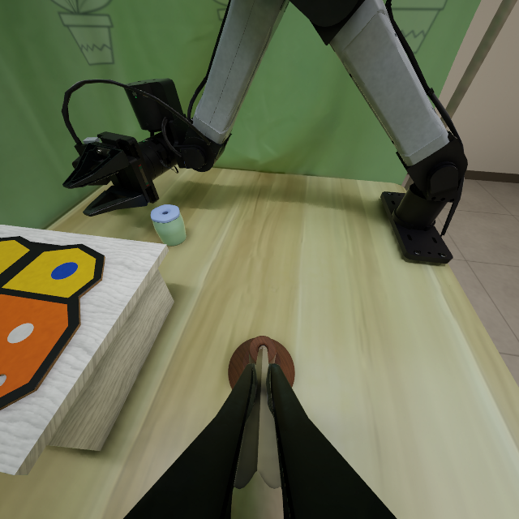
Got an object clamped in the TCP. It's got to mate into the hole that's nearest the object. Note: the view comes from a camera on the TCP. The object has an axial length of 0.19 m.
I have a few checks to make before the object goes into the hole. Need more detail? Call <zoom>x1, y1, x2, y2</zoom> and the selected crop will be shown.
<zoom>200, 310, 300, 410</zoom>
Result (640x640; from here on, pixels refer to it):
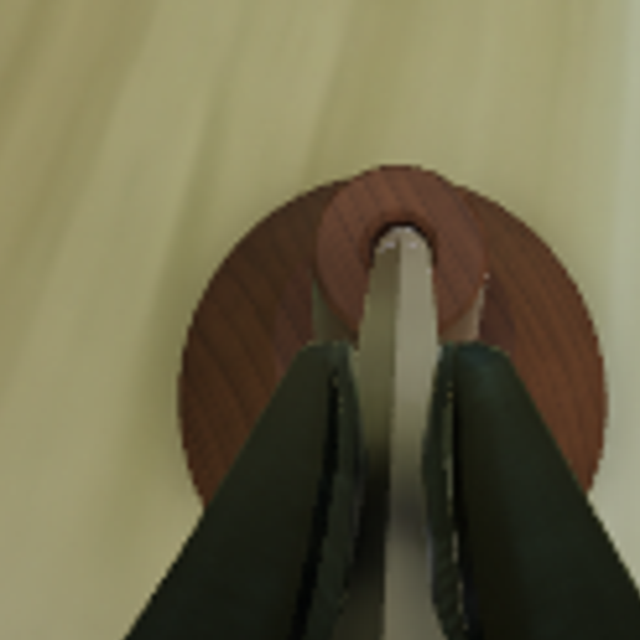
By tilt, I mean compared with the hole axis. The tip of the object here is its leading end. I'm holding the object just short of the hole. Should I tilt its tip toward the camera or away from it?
Toward the camera.
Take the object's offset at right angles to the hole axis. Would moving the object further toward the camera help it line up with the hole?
No
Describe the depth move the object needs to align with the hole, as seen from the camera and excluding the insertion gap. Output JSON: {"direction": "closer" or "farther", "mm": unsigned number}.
{"direction": "farther", "mm": 2.9}
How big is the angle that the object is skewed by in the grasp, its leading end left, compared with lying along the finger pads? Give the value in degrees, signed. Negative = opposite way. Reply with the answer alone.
0.0
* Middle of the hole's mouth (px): (399, 247)
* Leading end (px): (402, 252)
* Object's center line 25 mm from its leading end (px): (401, 277)
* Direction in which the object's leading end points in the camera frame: [0.02, 0.27, 0.96]
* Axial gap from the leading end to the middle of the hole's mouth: 5.6 mm
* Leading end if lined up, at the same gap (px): (400, 231)
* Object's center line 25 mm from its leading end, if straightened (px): (406, 176)
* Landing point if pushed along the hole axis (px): (401, 267)
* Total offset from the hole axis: 2.9 mm
